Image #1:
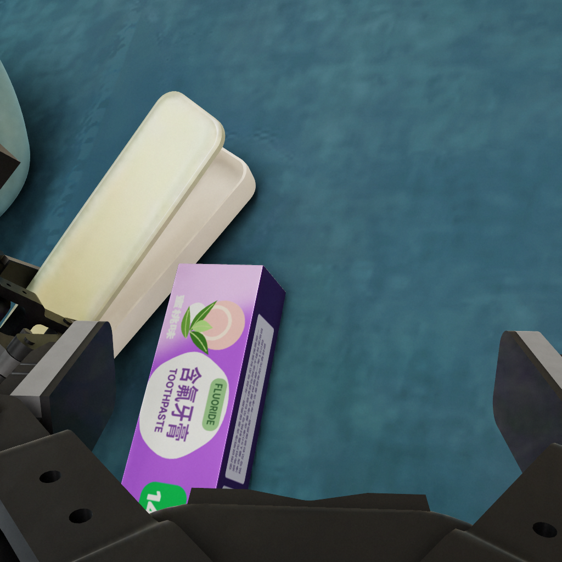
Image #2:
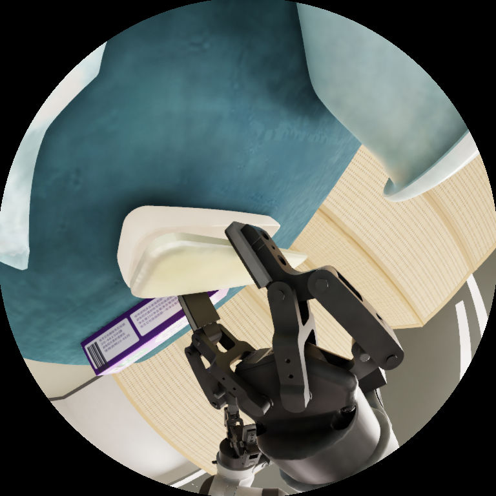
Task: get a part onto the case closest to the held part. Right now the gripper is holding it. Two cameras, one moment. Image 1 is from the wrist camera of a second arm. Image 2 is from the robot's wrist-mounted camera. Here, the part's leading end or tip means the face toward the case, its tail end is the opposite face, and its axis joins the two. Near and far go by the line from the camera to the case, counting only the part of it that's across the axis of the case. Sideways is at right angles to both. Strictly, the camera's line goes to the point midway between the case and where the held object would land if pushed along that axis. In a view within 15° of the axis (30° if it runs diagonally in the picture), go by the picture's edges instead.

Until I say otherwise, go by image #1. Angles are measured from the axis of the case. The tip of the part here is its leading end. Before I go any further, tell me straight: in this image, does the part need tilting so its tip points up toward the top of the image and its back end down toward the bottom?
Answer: No
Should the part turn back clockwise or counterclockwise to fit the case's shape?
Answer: counterclockwise
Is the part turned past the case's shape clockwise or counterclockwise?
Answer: clockwise
